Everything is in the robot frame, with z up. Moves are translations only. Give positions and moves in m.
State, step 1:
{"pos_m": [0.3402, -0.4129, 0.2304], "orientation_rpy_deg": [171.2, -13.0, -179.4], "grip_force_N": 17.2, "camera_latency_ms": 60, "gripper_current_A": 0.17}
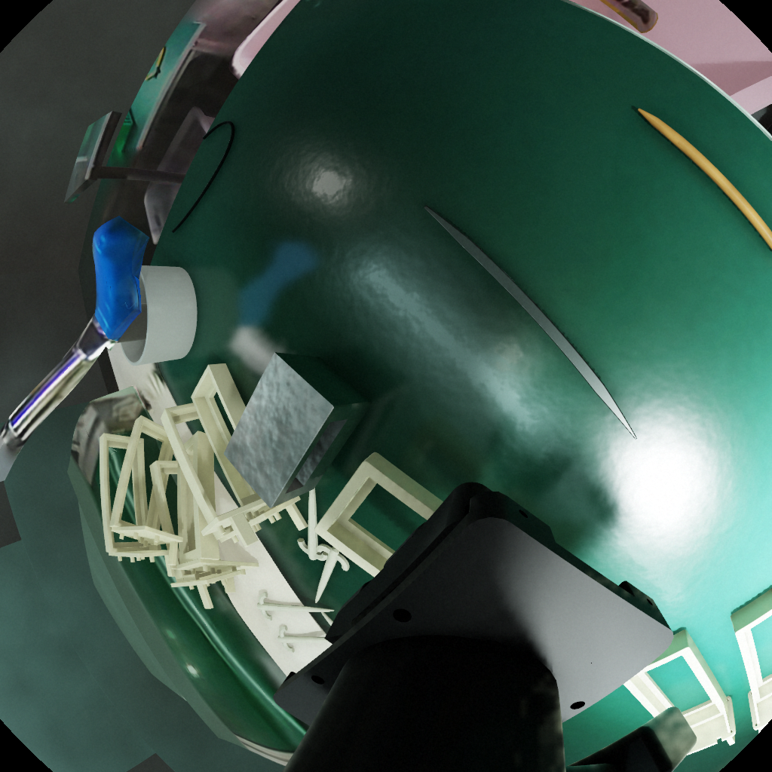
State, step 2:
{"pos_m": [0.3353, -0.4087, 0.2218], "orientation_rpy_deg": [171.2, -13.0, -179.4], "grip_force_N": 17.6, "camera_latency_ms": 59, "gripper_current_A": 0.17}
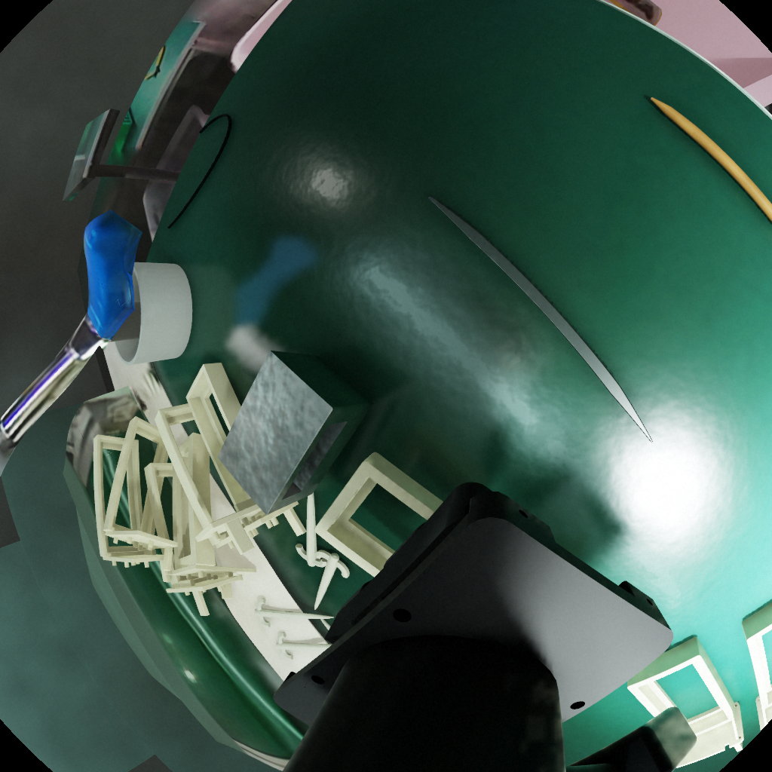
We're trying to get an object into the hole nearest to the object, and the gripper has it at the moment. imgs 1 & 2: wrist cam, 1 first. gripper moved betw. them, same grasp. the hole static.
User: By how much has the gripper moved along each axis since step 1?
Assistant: [-0.0049, 0.0042, -0.0086]
